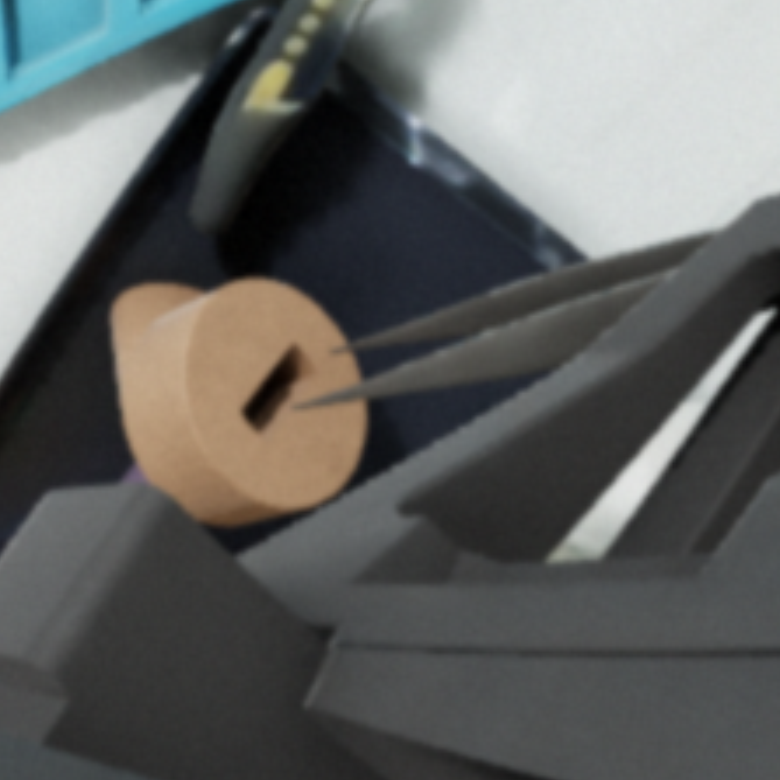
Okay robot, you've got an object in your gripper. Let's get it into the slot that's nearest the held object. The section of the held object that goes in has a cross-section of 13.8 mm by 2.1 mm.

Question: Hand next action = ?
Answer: Swing the object's tail end 4 deg up in the image, pivoting on its leading end. Turn it 3 deg clockwise, as seen from its tail end. Shift the object 3.8 mm away from the camera. Then push it straight in.
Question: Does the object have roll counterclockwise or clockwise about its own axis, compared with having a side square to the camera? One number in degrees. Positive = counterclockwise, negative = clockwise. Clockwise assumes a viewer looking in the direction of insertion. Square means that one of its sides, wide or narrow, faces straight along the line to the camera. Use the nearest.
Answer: 32
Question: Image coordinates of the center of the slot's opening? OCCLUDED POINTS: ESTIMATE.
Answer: (280, 391)
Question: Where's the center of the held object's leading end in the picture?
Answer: (311, 380)
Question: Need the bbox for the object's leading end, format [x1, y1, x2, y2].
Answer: [289, 350, 332, 411]
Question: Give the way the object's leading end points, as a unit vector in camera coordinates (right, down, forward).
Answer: [-0.80, 0.24, 0.56]
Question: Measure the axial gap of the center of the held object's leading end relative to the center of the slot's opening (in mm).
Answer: 12.0 mm
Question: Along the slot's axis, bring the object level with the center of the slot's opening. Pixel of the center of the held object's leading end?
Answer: (265, 397)
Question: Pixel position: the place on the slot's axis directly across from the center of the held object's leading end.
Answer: (327, 374)
